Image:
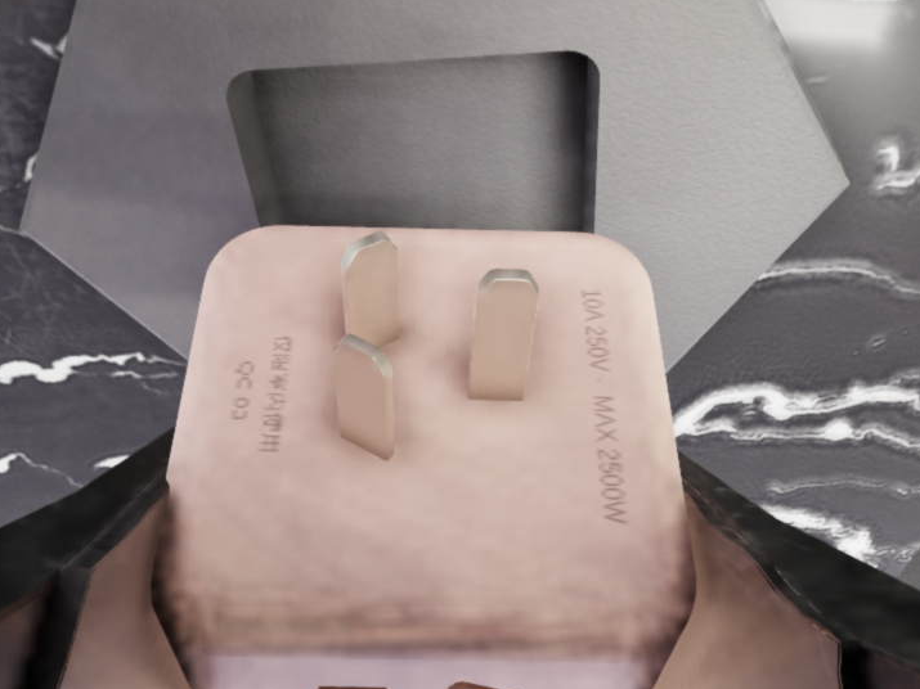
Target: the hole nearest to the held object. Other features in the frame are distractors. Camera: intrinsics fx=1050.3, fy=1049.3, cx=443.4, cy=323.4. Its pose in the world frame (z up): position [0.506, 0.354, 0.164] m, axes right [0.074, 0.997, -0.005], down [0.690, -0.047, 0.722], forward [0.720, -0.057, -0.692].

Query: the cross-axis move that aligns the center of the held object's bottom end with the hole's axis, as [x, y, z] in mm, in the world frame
[-0.6, -0.9, 0.0]
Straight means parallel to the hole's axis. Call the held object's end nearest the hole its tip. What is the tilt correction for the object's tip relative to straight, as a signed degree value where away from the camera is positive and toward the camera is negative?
+5°
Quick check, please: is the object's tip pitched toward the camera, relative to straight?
Yes
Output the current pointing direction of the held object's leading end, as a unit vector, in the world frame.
[-0.09, 0.01, -1.00]
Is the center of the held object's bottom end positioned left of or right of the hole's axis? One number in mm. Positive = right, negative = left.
1.0
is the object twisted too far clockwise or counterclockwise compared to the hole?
clockwise
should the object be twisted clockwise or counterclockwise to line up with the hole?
counterclockwise
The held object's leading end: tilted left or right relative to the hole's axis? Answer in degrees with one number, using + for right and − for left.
0
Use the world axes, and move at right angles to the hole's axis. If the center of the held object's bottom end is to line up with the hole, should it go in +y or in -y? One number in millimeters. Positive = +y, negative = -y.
-0.9
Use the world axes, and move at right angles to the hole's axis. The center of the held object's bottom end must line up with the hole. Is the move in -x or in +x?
-x
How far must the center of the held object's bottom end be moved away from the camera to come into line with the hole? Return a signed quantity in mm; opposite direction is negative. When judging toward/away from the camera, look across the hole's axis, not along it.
-0.5
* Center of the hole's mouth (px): [424, 209]
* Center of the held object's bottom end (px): [427, 345]
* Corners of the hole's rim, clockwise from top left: [219, 72], [601, 48], [590, 319], [288, 333]
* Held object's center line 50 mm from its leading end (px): [421, 670]
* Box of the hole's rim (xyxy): [219, 48, 601, 333]
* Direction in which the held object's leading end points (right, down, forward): [0.01, -0.78, 0.62]
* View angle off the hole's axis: 40 degrees
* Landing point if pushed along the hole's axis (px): [430, 211]
